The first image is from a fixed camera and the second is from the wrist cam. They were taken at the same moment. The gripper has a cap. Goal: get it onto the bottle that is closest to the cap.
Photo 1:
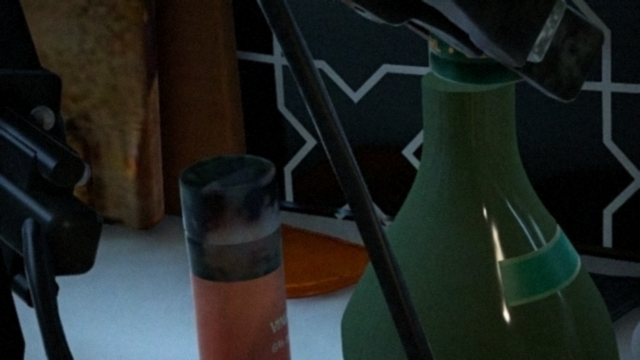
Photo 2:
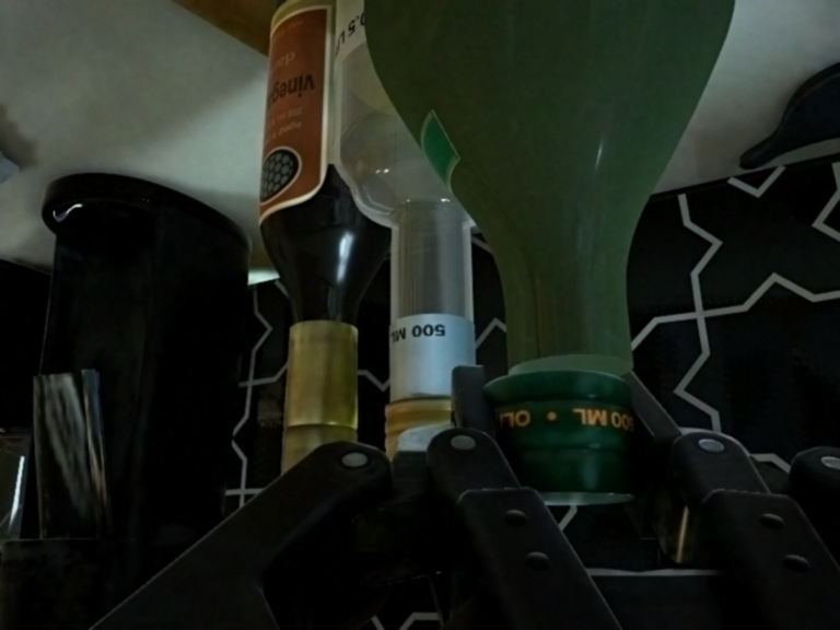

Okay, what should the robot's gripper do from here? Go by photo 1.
Move the cap 5 mm left and 1 mm toward the camera. Then slide it straight on.
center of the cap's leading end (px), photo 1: (487, 68)
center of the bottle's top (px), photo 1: (467, 78)
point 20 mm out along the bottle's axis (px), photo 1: (465, 6)
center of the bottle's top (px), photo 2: (570, 370)
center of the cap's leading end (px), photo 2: (554, 386)
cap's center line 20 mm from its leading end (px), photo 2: (559, 483)
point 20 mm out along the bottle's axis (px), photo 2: (577, 469)
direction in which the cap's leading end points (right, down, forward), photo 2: [0.01, -0.95, 0.33]
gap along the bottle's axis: 2 mm
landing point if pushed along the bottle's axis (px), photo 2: (553, 376)
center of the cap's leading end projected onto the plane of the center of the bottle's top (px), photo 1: (487, 76)

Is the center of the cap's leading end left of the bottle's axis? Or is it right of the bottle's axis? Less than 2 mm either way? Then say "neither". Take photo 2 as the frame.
left

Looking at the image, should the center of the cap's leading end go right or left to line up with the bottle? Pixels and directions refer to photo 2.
right
